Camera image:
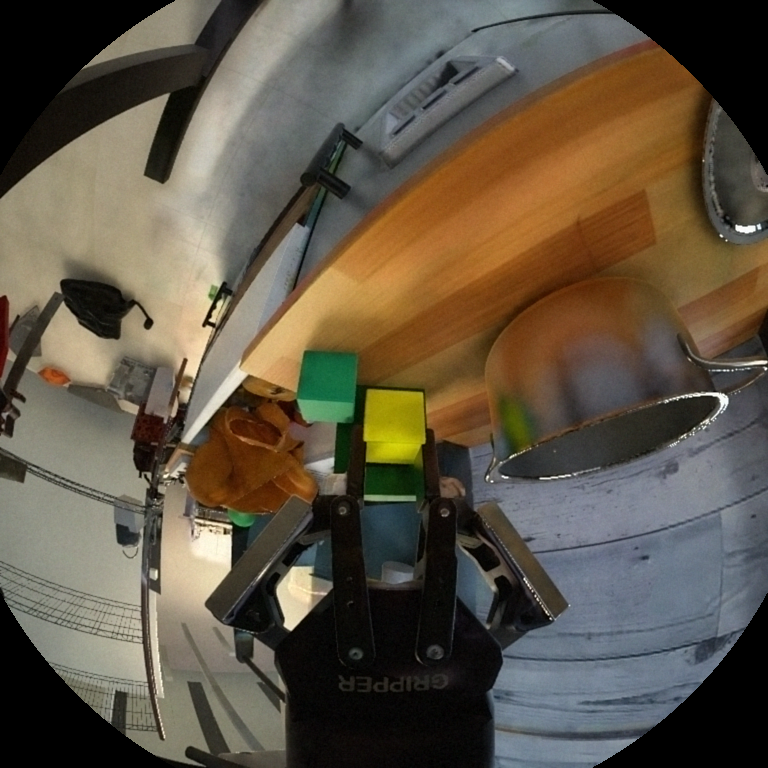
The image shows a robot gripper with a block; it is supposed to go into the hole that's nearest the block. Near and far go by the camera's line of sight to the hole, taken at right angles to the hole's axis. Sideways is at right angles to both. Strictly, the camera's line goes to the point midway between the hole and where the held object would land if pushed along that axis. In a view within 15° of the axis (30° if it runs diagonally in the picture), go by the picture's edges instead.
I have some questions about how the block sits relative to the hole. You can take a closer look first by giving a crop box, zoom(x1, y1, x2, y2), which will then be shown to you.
zoom(340, 380, 450, 490)
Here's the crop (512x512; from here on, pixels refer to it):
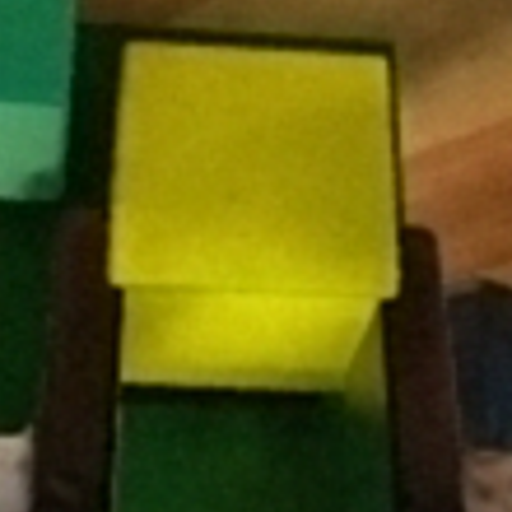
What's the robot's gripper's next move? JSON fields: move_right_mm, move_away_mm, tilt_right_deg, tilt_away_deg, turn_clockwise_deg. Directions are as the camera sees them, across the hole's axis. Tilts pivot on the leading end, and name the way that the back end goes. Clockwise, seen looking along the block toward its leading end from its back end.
{"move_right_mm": 0.1, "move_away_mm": 0.7, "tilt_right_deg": 5, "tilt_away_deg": -4, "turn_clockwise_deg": -2}
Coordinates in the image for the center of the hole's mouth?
(226, 288)
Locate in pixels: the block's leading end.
(231, 277)
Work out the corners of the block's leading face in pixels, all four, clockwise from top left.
(117, 165), (346, 178), (352, 393), (104, 383)
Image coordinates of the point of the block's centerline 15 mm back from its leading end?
(243, 222)
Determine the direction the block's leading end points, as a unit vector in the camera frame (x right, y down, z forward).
[-0.07, 0.57, 0.82]
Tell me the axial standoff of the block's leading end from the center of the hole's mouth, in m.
0.007
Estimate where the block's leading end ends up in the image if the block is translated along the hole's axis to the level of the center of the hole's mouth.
(223, 293)
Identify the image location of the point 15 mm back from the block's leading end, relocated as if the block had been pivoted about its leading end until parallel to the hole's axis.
(249, 235)
